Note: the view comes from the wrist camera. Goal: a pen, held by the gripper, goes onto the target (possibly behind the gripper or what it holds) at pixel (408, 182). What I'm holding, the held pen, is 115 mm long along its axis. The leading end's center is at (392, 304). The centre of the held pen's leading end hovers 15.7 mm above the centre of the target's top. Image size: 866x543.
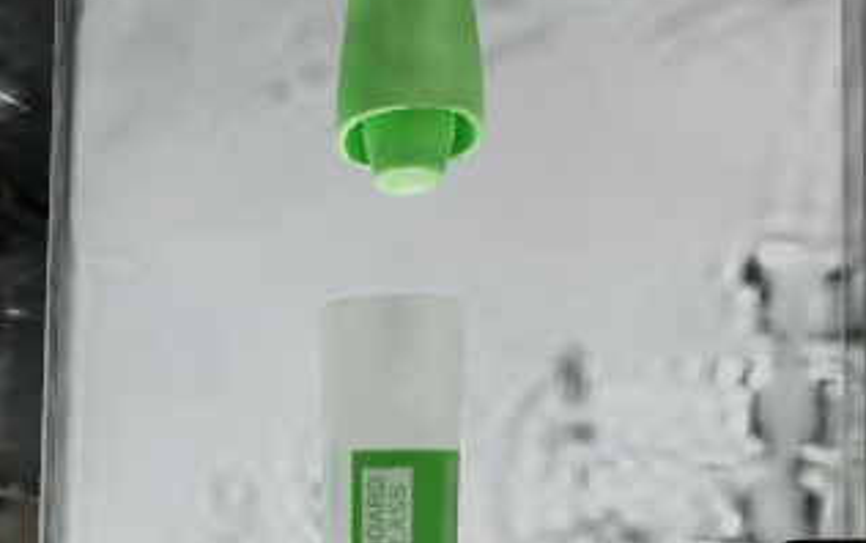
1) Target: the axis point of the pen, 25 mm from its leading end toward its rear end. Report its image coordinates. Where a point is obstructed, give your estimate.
(389, 505)
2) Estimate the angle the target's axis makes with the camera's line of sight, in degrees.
66.2°
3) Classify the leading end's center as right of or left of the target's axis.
left
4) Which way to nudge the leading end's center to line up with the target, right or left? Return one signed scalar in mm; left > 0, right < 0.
-1.8
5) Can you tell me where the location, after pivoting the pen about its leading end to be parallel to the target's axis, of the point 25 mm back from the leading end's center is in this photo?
(390, 502)
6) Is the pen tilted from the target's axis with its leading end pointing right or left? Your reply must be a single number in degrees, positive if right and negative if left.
0.3
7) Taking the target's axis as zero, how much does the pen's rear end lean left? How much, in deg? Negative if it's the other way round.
0.3
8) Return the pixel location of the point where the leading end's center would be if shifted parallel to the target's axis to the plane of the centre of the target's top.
(393, 182)
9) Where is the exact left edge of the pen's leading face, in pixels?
(318, 307)
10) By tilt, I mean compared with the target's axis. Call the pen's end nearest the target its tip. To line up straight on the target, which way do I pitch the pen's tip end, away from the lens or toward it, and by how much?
Away from the lens, 10.5°
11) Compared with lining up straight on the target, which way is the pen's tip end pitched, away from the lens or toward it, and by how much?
Toward the lens, 10.5°
